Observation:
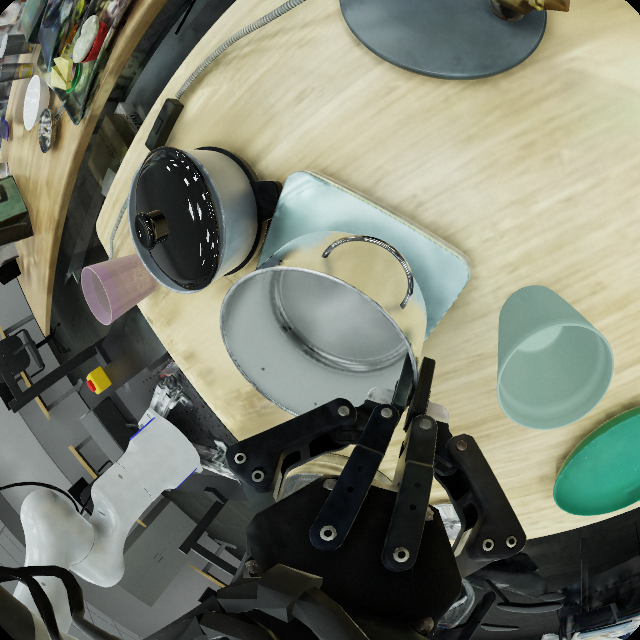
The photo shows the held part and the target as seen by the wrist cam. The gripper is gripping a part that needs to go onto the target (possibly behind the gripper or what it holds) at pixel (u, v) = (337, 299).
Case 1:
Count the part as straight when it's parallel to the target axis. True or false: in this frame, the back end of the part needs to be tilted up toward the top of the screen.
True
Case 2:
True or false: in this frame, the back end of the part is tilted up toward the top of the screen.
False
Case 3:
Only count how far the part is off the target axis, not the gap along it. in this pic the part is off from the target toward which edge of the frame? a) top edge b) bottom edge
a
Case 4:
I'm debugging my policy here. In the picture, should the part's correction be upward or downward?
Downward
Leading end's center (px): (343, 306)
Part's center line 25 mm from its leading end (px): (330, 329)
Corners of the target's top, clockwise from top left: (290, 165), (478, 269), (371, 406), (239, 321)
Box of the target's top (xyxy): [239, 165, 478, 406]
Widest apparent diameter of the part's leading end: 151 px
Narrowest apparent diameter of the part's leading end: 119 px
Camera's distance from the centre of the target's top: 23.1 cm
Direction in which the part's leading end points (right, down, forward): [0.39, -0.59, 0.71]
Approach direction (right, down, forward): [0.40, -0.44, 0.81]
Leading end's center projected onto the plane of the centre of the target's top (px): (353, 295)
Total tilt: 10°
